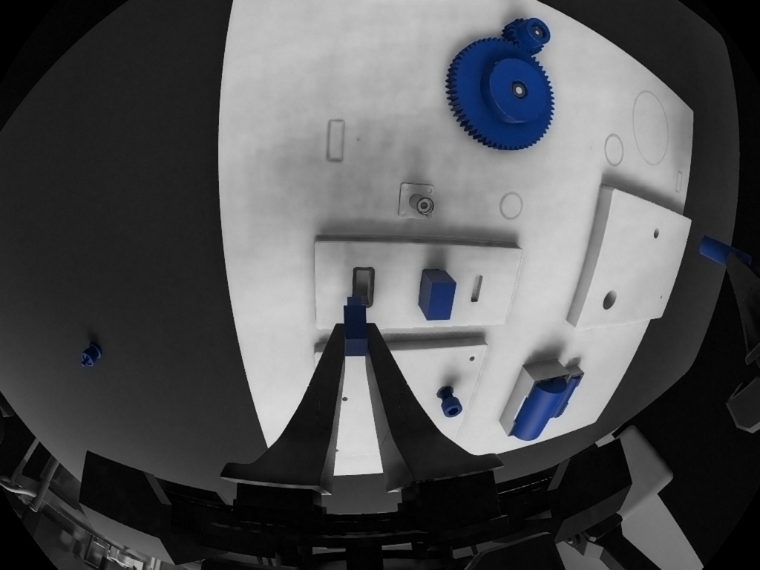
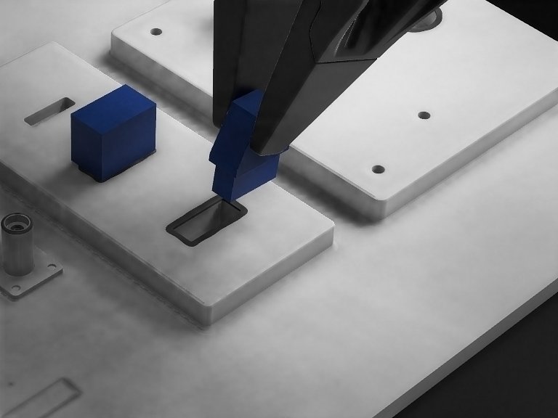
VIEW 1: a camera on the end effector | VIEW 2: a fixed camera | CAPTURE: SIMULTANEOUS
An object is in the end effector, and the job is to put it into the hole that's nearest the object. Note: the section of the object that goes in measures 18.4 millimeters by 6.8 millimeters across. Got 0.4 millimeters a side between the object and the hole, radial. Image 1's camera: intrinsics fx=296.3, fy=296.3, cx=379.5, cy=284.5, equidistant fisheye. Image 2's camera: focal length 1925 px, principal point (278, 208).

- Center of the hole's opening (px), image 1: (363, 287)
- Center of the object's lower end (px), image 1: (354, 312)
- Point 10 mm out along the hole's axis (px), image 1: (364, 296)
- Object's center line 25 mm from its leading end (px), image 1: (355, 345)
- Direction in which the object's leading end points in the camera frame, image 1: [-0.10, -0.48, 0.87]
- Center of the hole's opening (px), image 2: (207, 219)
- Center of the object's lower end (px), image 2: (244, 183)
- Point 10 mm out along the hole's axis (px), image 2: (208, 191)
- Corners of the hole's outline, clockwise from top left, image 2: (171, 228), (222, 197), (242, 210), (191, 242)
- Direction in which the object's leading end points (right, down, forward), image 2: [-0.15, 0.78, 0.60]
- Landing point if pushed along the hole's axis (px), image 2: (241, 215)
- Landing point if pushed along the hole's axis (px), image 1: (352, 302)
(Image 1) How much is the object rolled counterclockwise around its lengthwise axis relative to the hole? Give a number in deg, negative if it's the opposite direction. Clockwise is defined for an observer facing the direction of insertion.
2
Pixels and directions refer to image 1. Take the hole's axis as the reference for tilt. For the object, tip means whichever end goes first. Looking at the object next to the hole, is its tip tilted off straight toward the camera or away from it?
Its tip is tilted off toward the camera.
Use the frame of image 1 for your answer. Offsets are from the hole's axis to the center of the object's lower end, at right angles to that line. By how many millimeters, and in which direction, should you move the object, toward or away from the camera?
7.3 mm toward the camera
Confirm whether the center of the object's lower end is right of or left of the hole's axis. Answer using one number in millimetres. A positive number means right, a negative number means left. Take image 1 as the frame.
-6.5
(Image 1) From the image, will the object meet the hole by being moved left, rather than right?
No
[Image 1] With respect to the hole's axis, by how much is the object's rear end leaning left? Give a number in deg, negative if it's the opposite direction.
3
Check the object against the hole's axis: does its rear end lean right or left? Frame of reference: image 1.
Left
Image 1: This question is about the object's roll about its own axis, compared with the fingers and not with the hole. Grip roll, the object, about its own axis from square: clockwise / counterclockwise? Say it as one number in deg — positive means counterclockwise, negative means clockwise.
1
